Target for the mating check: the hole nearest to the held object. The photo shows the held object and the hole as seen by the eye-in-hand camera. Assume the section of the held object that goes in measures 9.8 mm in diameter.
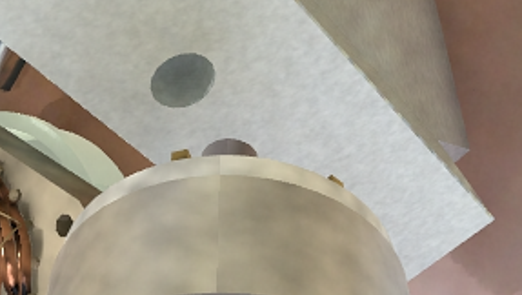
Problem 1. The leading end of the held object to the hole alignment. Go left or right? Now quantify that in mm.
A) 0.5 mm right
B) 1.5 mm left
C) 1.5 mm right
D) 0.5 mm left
B
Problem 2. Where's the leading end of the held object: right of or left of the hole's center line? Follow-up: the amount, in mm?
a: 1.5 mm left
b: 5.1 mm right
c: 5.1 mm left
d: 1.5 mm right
d
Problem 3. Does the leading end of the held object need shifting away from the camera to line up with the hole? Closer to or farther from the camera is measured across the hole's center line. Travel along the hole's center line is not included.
yes
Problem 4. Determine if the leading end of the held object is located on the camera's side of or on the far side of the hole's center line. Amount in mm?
2.3 mm to the camera's side
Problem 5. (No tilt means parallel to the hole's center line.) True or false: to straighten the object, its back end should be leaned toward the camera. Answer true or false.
false
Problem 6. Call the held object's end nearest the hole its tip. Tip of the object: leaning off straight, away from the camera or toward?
Away
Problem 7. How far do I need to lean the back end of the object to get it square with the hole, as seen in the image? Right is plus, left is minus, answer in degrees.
17°
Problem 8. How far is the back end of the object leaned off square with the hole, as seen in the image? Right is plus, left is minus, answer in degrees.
-17°
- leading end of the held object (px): (229, 160)
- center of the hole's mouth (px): (183, 81)
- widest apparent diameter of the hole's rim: 67 px
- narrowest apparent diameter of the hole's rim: 51 px
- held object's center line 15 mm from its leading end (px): (228, 223)
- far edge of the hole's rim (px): (194, 104)
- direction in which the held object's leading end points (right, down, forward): [0.04, -0.60, 0.80]
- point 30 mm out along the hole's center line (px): (230, 185)
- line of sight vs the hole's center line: 40°
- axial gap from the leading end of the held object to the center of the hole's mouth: 26.9 mm
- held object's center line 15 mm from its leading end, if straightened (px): (257, 221)
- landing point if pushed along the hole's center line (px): (186, 69)
